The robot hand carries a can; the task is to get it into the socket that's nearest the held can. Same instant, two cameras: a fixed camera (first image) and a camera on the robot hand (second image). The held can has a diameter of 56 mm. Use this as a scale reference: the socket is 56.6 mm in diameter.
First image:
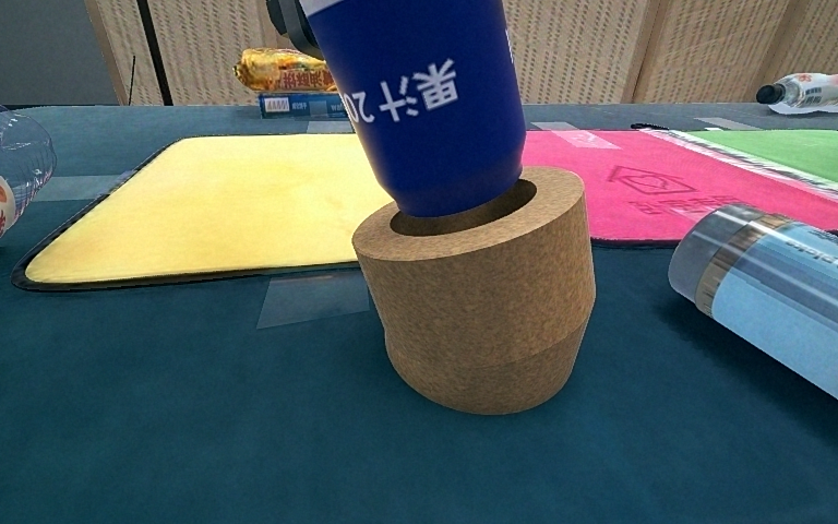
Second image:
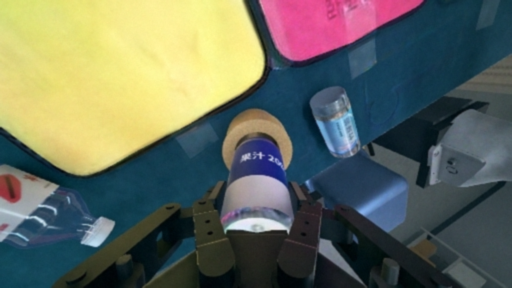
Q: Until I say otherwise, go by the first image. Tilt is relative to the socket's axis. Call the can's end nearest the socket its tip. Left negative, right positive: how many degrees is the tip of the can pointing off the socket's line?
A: 3°
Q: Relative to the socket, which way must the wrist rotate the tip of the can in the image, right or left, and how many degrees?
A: Left, 3 degrees
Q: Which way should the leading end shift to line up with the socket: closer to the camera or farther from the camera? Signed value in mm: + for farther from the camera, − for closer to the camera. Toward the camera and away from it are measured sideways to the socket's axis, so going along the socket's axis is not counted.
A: -2.5
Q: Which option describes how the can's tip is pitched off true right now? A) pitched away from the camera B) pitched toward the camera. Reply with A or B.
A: A
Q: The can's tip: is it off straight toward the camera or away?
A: Away, by 9°.
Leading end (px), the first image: (457, 181)
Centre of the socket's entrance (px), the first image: (460, 203)
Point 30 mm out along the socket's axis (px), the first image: (440, 124)
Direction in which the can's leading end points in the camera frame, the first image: [0.32, 0.78, 0.54]
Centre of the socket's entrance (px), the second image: (257, 153)
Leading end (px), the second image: (257, 154)
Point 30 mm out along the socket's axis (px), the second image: (257, 165)
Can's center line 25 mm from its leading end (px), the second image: (257, 168)
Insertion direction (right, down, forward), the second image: [-0.01, -0.38, 0.92]
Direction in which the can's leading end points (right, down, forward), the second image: [0.01, -0.53, 0.85]
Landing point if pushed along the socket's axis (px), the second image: (257, 151)
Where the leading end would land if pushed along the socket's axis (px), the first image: (461, 201)
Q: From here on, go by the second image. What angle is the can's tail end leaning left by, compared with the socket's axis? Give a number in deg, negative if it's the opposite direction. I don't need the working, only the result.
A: 1
